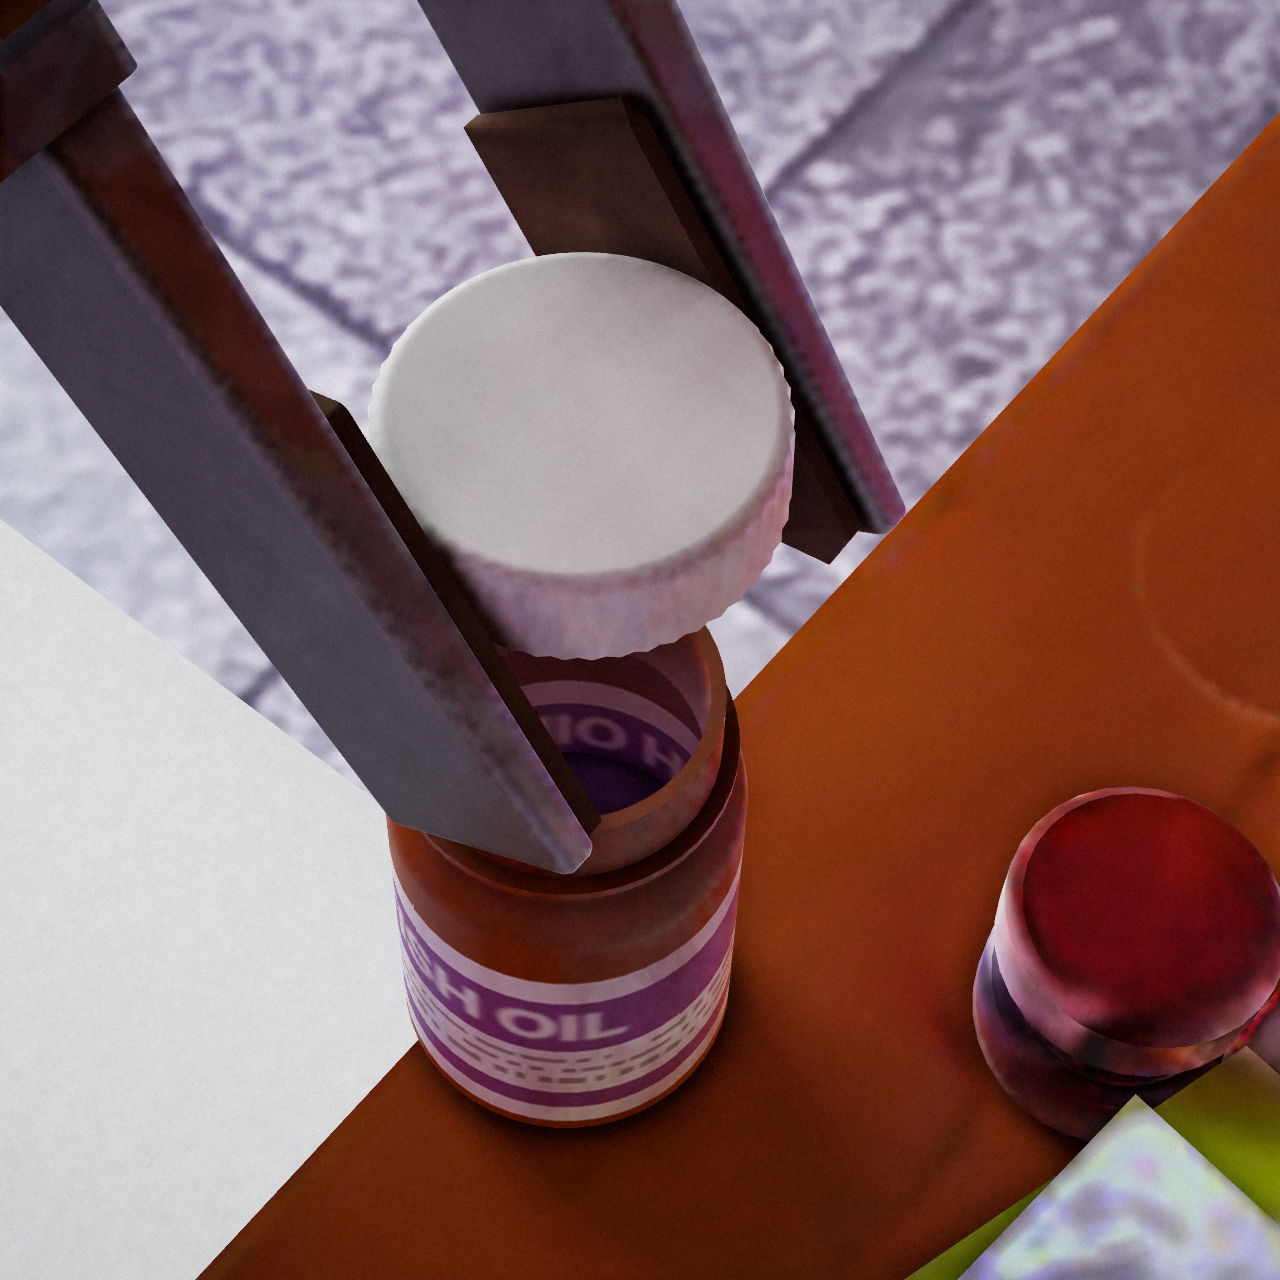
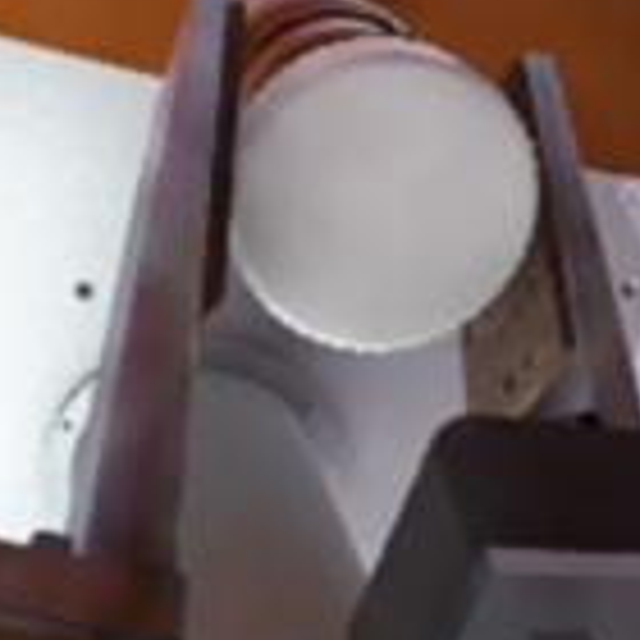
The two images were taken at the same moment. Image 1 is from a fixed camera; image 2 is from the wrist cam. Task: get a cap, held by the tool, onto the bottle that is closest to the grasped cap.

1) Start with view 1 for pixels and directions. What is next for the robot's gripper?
Swing the cap's rear end 2° to the near side, pivoting on its leading end. Shift the cap 1.6 mm left and 3.4 mm to the near side. Then guide it straight on.
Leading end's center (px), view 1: [582, 484]
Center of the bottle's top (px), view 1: [565, 690]
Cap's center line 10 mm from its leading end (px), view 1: [580, 416]
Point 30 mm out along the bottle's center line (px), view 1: [564, 519]
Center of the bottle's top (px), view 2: [347, 130]
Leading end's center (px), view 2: [370, 183]
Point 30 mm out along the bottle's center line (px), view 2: [398, 180]
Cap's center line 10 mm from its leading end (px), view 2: [388, 207]
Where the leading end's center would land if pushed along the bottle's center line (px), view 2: [322, 131]
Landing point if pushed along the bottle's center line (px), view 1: [582, 660]
